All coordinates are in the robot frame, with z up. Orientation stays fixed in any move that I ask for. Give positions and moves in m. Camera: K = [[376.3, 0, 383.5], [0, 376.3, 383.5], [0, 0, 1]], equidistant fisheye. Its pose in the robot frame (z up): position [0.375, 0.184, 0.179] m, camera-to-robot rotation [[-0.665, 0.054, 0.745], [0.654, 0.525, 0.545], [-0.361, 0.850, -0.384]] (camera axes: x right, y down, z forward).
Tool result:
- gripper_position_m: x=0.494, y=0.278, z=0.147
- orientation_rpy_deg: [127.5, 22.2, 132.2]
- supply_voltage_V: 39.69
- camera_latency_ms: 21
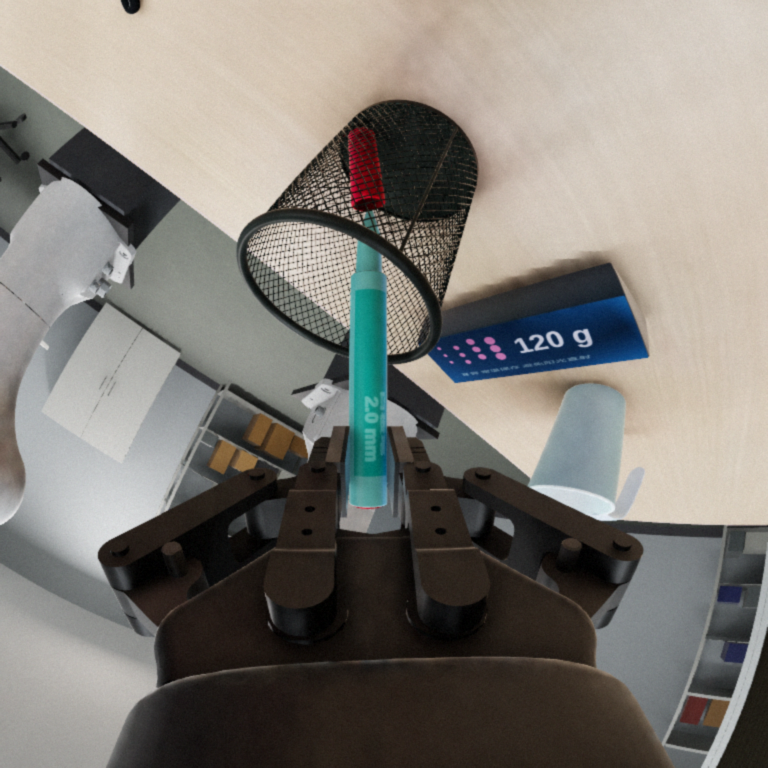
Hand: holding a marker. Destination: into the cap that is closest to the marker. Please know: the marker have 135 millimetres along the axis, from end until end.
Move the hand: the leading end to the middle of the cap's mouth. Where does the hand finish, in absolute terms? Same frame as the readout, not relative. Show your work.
Now at x=0.494, y=0.278, z=0.147
Move by x=0.000, y=-0.002, z=-0.002
x: 0.494 + 0.000 = 0.494
y: 0.278 - 0.002 = 0.276
z: 0.147 - 0.002 = 0.145
=> x=0.494, y=0.276, z=0.145
